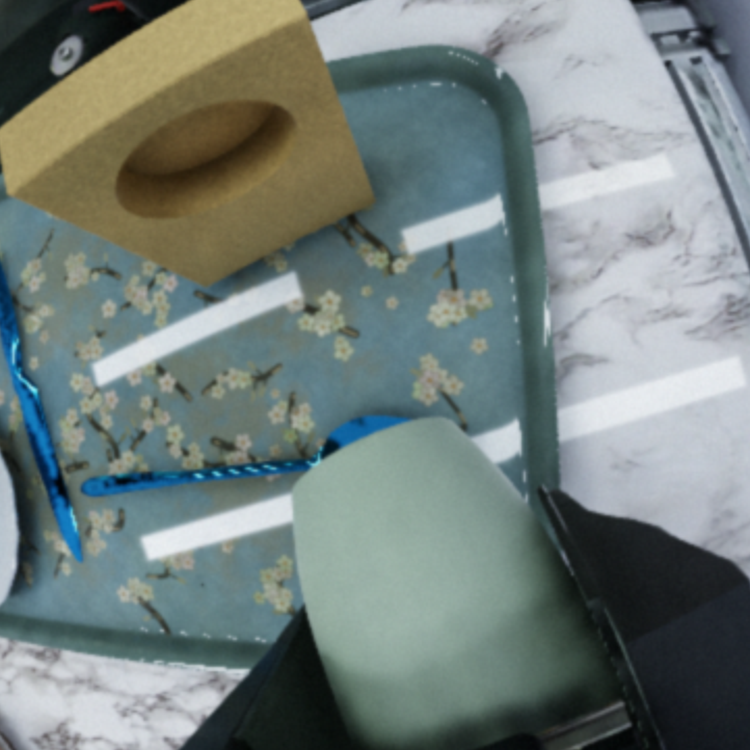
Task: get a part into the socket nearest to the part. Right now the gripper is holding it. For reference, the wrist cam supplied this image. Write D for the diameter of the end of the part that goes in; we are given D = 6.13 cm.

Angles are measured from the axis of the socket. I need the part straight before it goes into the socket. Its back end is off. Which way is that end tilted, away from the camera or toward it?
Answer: Toward the camera.
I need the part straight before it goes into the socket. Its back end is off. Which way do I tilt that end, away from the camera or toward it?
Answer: Away from the camera.
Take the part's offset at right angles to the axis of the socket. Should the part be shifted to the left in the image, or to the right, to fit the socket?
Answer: It should be shifted to the left.
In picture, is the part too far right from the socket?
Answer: Yes
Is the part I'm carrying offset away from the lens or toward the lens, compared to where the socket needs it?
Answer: It's offset toward the lens.
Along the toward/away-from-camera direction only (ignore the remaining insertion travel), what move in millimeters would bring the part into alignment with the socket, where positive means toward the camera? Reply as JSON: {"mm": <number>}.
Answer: {"mm": -7.5}
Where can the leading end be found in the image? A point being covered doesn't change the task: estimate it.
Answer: x=372, y=459
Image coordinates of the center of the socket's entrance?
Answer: x=208, y=164
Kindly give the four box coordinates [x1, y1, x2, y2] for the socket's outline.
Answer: [115, 99, 297, 218]
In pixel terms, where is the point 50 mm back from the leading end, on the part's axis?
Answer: x=449, y=626
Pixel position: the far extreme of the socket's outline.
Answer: x=226, y=203
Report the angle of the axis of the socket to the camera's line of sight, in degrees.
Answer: 58°
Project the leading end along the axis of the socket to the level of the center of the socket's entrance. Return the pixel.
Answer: x=233, y=140
